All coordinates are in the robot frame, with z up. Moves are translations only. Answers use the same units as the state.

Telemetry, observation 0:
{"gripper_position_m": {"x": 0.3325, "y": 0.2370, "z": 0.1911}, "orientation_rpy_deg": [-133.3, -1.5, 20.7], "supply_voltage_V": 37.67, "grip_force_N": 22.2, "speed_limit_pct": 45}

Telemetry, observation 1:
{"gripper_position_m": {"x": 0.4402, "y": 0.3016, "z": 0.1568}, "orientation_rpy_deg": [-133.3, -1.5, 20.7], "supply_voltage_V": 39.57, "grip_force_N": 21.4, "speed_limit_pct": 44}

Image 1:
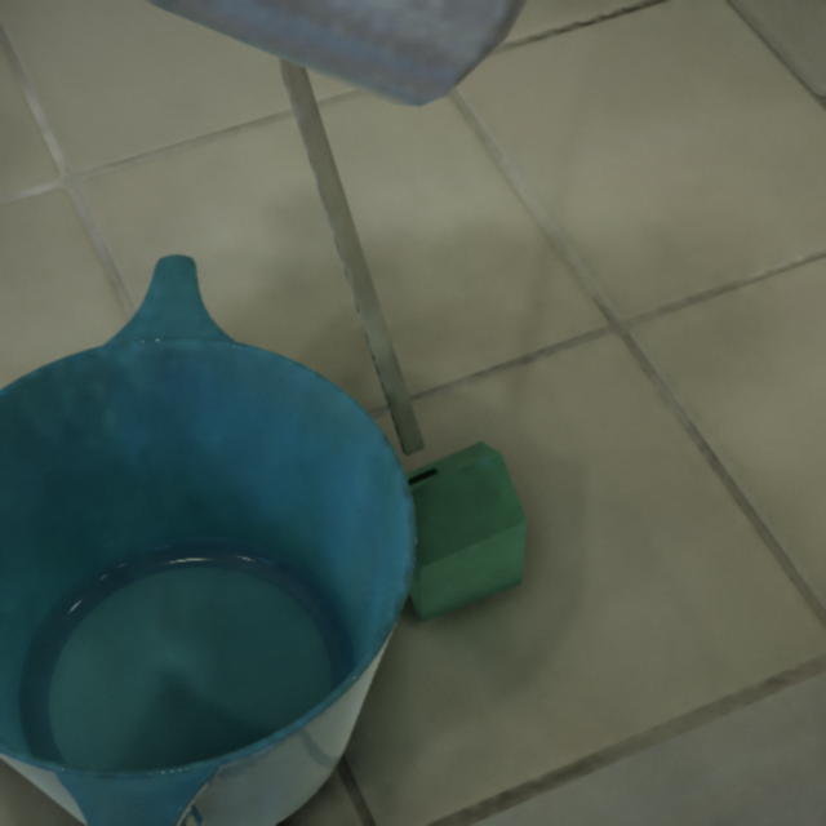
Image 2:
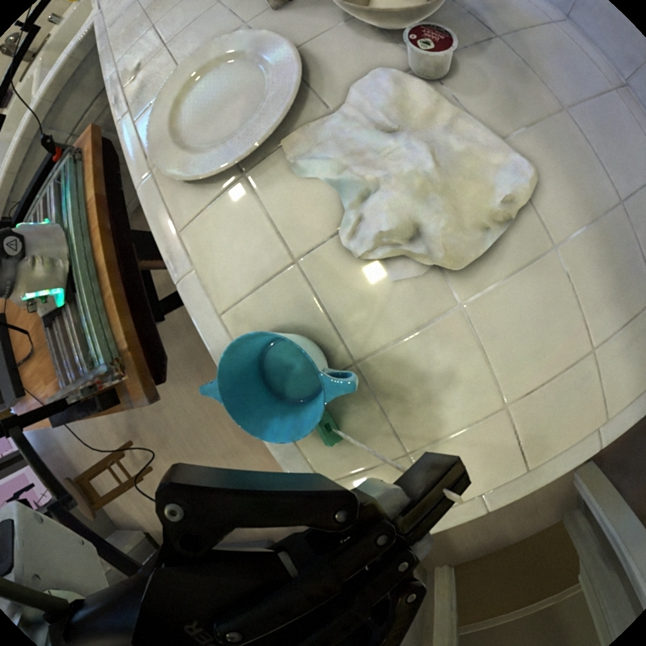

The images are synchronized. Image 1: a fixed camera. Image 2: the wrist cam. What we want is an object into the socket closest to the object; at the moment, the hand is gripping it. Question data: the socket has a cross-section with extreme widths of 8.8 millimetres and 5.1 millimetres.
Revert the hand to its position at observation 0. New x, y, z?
{"x": 0.3325, "y": 0.2370, "z": 0.1911}

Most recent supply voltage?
39.57 V
